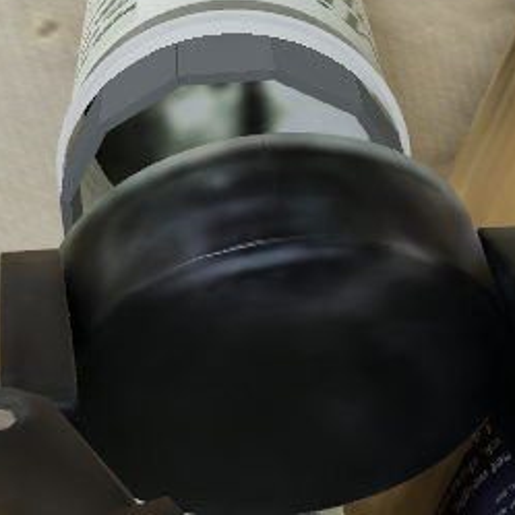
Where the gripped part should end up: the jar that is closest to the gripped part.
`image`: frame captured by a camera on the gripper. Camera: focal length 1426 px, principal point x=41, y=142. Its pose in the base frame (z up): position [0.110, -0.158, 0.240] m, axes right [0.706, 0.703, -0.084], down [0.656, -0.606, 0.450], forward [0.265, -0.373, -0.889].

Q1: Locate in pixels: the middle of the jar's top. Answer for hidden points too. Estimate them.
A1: x=235, y=230
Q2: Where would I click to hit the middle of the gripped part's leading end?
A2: x=260, y=288
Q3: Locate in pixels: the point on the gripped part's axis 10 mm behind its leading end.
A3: x=274, y=354
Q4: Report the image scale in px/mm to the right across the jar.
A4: 7.9
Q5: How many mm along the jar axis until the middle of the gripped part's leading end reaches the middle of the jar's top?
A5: 14 mm
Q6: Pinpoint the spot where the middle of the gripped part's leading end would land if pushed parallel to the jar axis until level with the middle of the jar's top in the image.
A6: x=254, y=230
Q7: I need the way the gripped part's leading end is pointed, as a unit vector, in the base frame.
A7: [-0.29, 0.10, -0.95]
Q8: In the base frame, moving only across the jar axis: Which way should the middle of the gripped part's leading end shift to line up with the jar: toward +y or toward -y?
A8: -y
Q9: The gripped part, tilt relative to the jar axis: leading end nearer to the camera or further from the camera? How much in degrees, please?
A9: 17 degrees nearer
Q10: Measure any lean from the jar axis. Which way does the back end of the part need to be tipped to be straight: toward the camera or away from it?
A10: The back end needs to be tipped toward the camera.
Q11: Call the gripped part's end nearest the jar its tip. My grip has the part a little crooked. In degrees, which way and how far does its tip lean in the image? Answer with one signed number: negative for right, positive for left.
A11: 5°
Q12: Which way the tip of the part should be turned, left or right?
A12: It should be turned to the right.
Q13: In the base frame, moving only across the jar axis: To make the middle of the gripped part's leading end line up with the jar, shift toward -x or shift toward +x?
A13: -x
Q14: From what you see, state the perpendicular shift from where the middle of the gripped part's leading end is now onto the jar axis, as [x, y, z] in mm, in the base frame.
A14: [-1.7, -1.8, 0.0]
